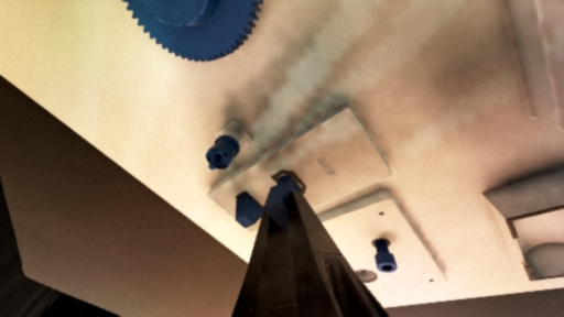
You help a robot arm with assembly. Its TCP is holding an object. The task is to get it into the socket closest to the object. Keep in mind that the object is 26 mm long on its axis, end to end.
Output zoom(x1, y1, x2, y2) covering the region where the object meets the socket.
zoom(240, 110, 360, 230)
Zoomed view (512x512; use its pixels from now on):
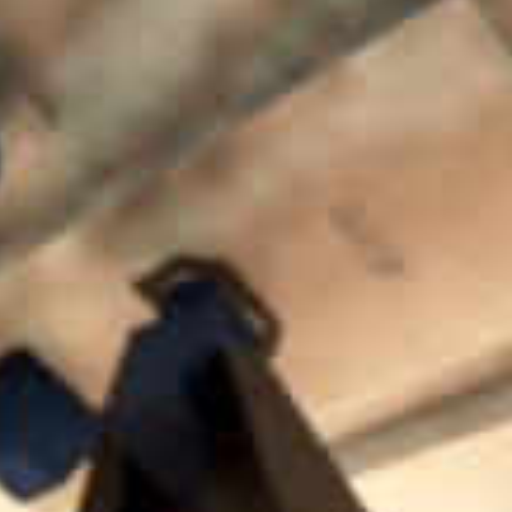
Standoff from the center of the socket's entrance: 3 mm
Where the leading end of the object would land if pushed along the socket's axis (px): [222, 304]
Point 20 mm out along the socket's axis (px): [195, 413]

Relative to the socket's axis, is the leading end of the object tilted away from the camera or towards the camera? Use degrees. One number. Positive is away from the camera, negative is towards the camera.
-1
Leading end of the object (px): [219, 318]

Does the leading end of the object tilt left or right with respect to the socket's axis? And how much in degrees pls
2° right

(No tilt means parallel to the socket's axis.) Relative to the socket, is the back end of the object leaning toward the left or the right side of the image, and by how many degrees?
Toward the left side, 2 degrees
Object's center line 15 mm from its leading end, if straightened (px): [205, 393]
